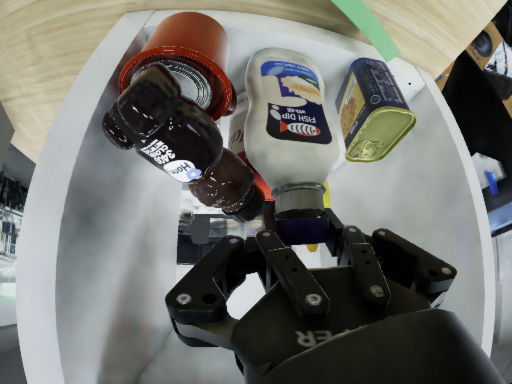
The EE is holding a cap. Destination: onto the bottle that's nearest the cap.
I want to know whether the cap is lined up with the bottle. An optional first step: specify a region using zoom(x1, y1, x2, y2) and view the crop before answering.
zoom(250, 160, 360, 270)
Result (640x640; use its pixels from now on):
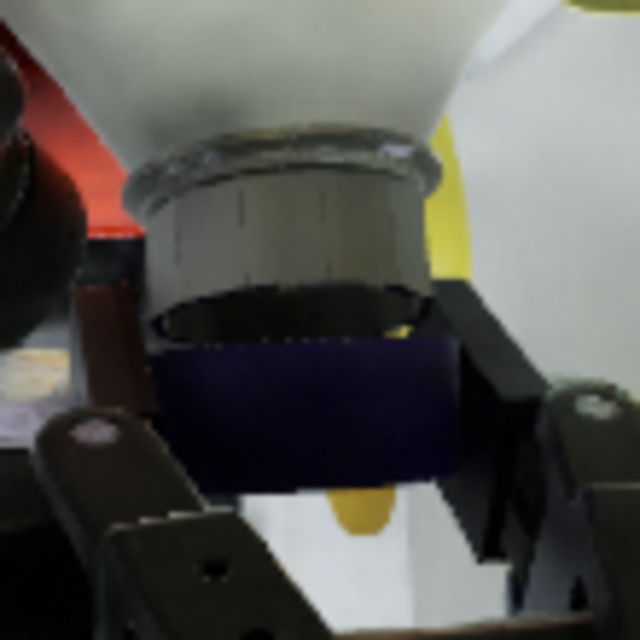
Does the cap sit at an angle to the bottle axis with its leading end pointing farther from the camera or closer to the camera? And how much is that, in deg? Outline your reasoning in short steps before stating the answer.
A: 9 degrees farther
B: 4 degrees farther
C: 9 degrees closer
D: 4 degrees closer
If it were straight, the cap would be seen about 78° from end-on
It's seen about 87° from end-on
Its rear end leans 87 - 78 = 9° farther from the camera, so its leading end points closer to the camera
So: C
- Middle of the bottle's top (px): (292, 320)
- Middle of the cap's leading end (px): (291, 346)
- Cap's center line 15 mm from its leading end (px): (294, 468)
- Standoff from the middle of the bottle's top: 3.1 mm
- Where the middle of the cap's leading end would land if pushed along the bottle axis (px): (289, 321)
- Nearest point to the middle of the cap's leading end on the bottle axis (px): (293, 345)
